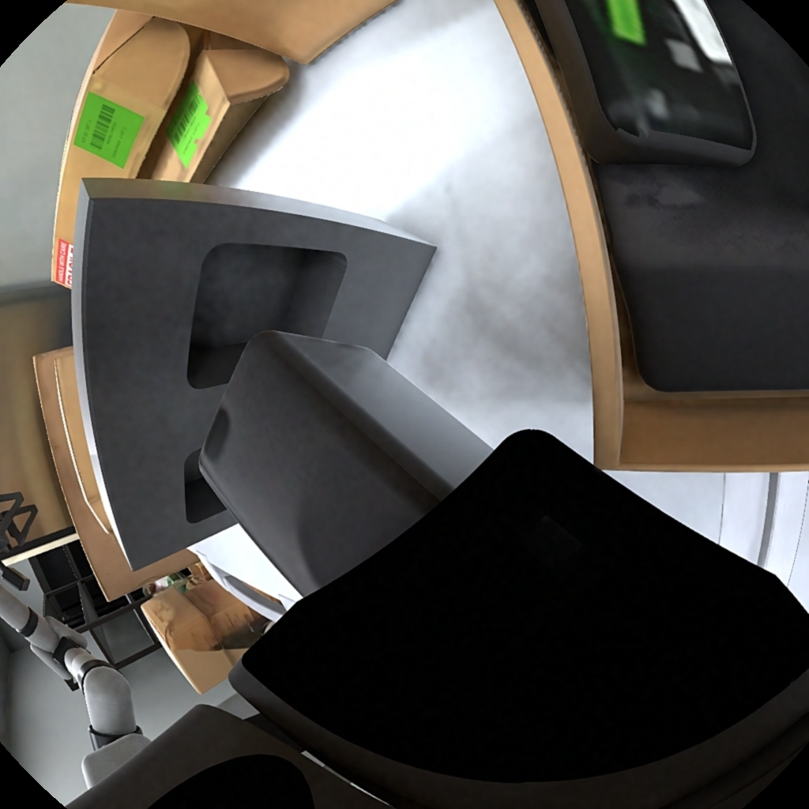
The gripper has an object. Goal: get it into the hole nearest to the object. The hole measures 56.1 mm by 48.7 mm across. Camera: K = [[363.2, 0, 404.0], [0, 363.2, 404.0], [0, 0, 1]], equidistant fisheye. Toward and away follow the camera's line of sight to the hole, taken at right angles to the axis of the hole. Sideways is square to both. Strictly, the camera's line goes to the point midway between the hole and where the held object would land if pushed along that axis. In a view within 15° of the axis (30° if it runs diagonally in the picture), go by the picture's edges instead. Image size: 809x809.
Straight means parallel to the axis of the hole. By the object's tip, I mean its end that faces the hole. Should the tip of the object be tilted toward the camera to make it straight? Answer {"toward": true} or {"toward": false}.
{"toward": false}

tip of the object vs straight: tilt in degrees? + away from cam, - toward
-4°

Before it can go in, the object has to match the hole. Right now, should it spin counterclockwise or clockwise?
counterclockwise

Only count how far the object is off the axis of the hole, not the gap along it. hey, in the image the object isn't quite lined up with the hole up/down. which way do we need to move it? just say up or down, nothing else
up
